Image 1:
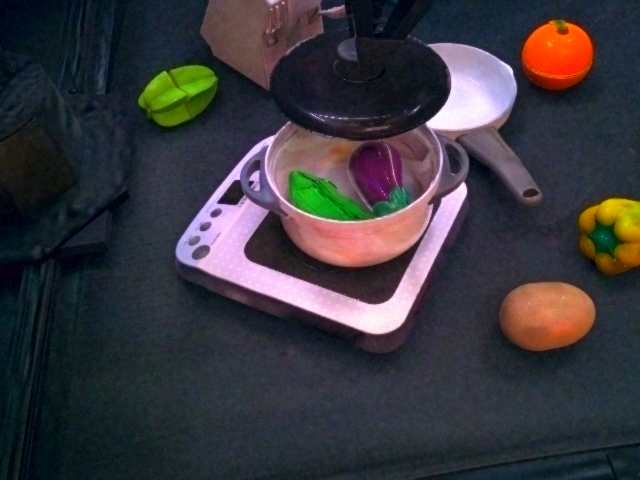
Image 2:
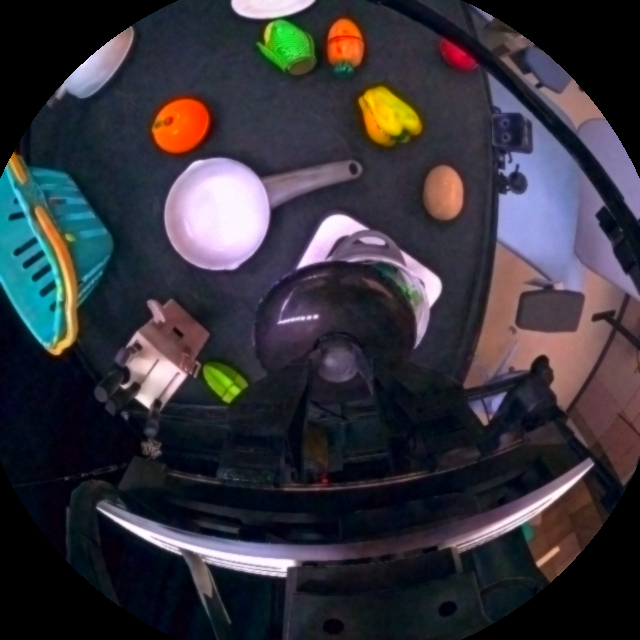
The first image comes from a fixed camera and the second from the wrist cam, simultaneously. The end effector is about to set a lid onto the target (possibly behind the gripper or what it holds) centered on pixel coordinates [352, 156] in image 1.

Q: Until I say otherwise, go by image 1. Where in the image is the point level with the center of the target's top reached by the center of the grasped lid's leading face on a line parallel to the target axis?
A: (361, 126)

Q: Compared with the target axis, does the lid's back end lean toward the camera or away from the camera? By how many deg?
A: Away, 1°

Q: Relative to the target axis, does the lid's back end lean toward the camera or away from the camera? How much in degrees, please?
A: Away, 1°

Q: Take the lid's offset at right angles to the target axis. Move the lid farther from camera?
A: No

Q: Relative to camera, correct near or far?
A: Near

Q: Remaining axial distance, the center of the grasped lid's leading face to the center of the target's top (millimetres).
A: 36 mm

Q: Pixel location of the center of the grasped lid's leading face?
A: (359, 83)

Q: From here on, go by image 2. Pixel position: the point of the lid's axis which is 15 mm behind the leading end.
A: (336, 355)

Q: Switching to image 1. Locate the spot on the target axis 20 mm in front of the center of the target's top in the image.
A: (351, 132)

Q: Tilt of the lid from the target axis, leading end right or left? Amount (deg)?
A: Left, 2°

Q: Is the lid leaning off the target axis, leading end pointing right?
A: No

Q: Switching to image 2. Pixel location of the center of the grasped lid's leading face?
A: (335, 342)

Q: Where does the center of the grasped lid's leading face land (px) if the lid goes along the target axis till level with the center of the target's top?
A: (332, 316)

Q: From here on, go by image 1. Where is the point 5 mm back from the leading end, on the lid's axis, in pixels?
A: (359, 76)

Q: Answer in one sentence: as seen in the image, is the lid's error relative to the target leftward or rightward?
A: Its error is rightward.

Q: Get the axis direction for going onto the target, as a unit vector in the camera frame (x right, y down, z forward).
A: [0.08, 0.64, 0.76]

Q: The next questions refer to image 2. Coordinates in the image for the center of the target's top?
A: (365, 324)

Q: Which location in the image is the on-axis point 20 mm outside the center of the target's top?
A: (370, 338)

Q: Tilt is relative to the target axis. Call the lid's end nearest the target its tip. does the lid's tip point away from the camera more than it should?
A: yes

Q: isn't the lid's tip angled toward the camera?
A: no

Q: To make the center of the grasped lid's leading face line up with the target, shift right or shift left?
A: Right
